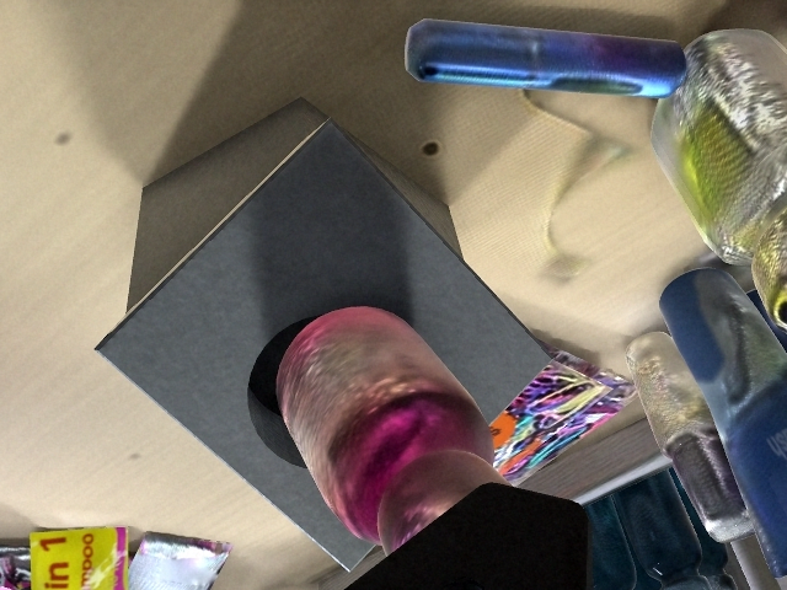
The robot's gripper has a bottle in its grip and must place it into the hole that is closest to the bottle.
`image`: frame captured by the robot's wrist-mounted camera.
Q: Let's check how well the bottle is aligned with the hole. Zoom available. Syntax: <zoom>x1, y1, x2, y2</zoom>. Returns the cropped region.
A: <zoom>200, 170, 570, 540</zoom>
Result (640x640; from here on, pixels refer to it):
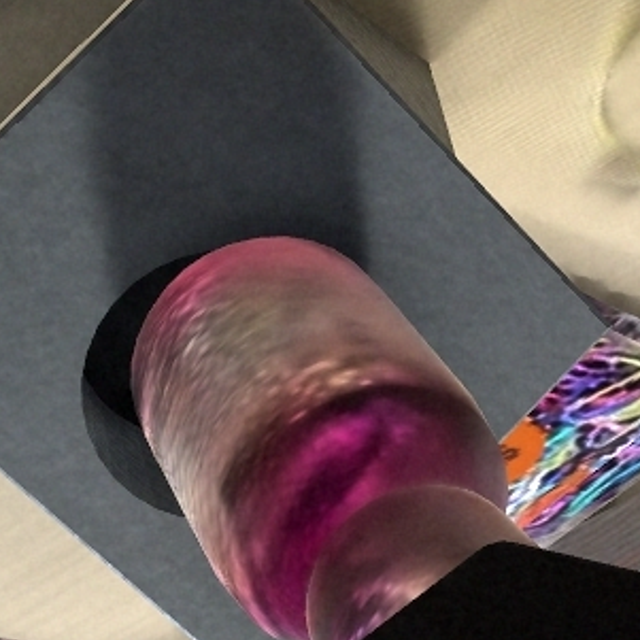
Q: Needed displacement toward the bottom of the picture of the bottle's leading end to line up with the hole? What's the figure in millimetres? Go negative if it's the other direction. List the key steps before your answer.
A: Leading end at (255, 349), hole at (221, 386)
Gap along the axis ≈ 3.5 mm
Pushed straight in, it lands at (251, 343)
Its miss has a component of 41.5 px toward the top of the picture
Scale that way ≈ 7.7 px/mm
Offset = 41.5 / 7.7 = 5.4 mm
=> +5.4
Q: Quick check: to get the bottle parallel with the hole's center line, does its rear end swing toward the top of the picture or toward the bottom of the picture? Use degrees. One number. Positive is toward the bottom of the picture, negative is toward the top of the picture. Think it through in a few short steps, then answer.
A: Leading end at (255, 349)
30 mm back along its center line: (335, 469)
If it were straight, that would be at (303, 414)
The difference has a component of 60.2 px toward the bottom of the picture
At about 9.45 px/mm, that's 60.2 / 9.45 = 6.4 mm
Its rear end leans asin(6.4 / 30) = 12° that way, so its leading end points toward the top of the picture
=> -12
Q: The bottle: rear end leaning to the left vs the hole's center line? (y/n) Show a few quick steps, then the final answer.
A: Leading end at (255, 349)
30 mm back along its center line: (335, 469)
If it were straight, that would be at (303, 414)
The difference has a component of 34.3 px to the right
At about 9.53 px/mm, that's 34.3 / 9.53 = 3.6 mm
Its rear end leans asin(3.6 / 30) = 7° that way, so its leading end points to the left
=> no
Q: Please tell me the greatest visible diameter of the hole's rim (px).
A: 278
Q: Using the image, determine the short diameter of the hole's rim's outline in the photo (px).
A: 263
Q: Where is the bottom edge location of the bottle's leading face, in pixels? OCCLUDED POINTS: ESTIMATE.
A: (249, 459)
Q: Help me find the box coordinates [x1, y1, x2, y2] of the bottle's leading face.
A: [133, 233, 370, 460]
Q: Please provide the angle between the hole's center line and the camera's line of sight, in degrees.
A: 16
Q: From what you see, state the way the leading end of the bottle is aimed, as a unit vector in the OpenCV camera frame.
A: [-0.33, -0.32, 0.89]
